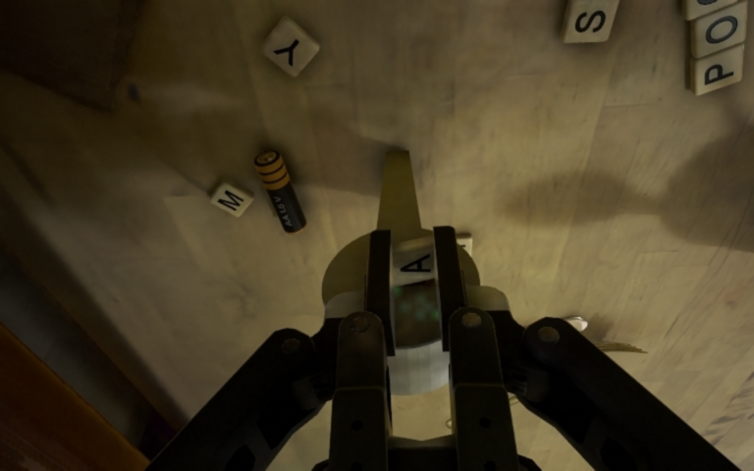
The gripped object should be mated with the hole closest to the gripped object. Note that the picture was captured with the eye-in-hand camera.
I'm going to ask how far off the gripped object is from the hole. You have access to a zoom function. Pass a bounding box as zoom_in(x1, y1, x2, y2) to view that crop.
zoom_in(360, 200, 490, 330)
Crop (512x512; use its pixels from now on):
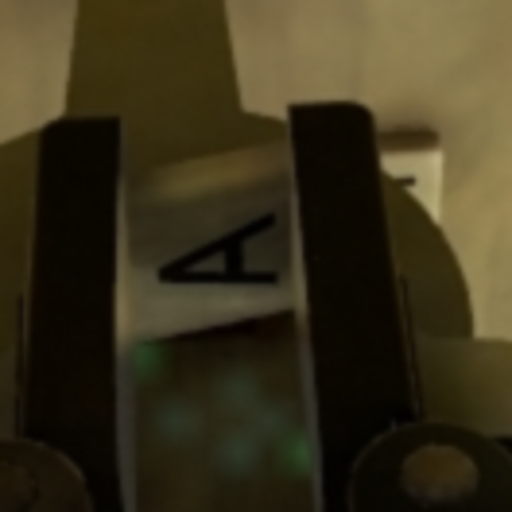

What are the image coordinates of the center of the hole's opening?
(155, 315)

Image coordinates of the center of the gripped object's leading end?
(210, 312)

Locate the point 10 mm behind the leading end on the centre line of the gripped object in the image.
(206, 243)

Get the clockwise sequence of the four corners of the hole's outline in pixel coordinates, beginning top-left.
(53, 297), (257, 288), (260, 332), (52, 342)

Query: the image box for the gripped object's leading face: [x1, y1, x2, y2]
[107, 272, 314, 353]

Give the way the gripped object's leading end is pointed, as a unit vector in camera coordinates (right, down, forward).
[0.09, 0.69, 0.72]

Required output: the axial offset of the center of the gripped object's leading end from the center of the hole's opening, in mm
3.5

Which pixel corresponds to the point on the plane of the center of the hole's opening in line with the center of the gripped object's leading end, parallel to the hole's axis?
(212, 336)

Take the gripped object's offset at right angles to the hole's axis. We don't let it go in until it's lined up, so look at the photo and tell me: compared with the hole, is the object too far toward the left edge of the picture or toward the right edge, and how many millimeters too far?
Toward the right edge, 5.3 mm

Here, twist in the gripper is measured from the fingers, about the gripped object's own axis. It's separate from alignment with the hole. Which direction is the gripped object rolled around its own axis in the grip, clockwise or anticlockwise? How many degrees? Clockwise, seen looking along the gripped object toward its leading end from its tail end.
13° anticlockwise

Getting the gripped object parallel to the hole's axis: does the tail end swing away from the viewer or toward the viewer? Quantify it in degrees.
2° away

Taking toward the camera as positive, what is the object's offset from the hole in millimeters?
3.2 mm

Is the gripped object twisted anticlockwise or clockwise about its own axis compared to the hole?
anticlockwise

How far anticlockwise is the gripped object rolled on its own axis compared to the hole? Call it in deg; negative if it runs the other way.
13
